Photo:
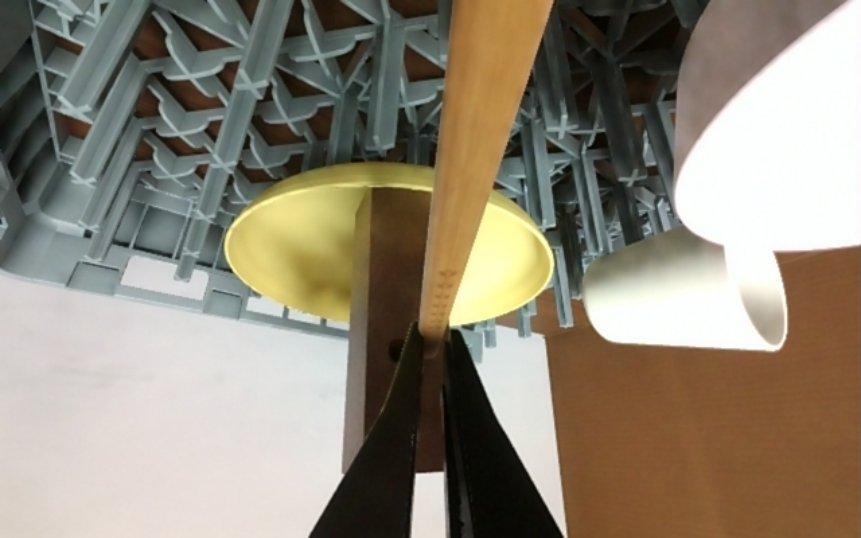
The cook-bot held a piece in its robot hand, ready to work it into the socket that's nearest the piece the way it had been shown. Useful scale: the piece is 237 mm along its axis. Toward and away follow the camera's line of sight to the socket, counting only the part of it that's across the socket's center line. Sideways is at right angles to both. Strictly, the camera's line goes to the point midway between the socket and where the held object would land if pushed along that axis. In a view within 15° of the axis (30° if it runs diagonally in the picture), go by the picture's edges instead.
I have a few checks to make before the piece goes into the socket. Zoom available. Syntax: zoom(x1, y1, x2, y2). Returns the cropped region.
zoom(340, 260, 480, 400)
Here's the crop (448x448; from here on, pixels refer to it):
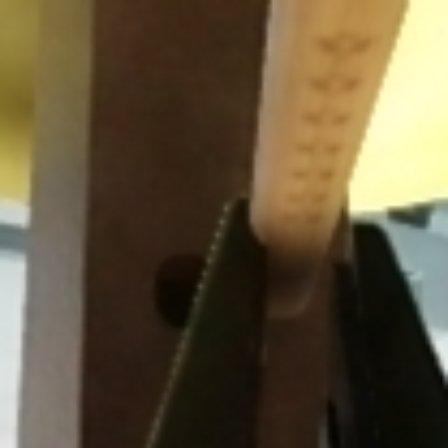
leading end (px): (276, 288)
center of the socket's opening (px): (190, 291)
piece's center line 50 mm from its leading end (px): (310, 131)
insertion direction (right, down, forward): [-0.40, 0.39, 0.83]
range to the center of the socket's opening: 15.6 cm
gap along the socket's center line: 17.6 mm
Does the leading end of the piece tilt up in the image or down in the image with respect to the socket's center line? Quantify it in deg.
down, 11 degrees
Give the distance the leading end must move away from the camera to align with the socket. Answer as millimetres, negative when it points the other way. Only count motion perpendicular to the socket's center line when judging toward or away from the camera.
-1.4
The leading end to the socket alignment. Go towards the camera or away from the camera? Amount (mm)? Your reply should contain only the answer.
towards, 1.4 mm
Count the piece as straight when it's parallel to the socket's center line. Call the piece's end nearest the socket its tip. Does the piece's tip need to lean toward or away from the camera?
It needs to lean toward the camera.
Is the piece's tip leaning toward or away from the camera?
It's leaning away from the camera.
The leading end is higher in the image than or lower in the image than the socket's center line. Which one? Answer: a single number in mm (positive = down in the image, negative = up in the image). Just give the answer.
4.8
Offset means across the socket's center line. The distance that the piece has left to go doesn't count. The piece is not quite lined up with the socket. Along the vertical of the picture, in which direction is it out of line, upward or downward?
Downward
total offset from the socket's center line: 5.0 mm
